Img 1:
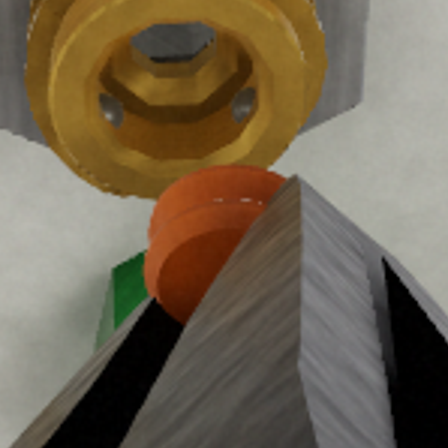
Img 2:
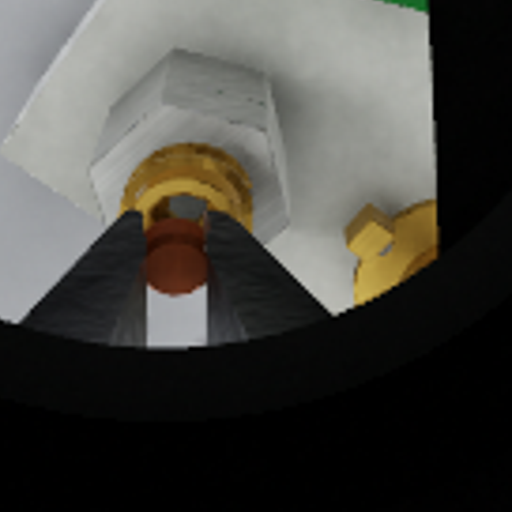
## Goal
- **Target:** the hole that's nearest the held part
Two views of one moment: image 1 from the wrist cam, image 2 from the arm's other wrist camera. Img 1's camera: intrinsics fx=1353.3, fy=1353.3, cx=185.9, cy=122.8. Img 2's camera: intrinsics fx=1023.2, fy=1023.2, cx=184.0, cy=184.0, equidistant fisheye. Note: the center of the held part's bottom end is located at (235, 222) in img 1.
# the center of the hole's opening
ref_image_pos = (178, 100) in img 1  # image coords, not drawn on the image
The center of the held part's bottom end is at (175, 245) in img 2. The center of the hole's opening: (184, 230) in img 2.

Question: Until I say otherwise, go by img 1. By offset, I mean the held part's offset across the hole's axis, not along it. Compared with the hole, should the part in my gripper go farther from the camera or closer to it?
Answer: It should go closer to the camera.
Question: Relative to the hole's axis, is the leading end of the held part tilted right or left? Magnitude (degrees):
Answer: right, 7°
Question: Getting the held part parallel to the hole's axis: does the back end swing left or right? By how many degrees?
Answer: right, 7°
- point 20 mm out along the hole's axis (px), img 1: (196, 268)
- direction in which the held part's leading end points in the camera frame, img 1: [0.05, -0.56, 0.82]
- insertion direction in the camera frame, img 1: [-0.06, -0.56, 0.83]
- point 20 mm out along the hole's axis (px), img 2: (175, 290)
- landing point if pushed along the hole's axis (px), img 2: (180, 210)
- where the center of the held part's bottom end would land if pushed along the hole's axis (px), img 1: (220, 123)
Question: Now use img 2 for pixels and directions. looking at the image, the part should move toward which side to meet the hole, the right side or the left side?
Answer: the right side
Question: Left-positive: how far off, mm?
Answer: 1 mm
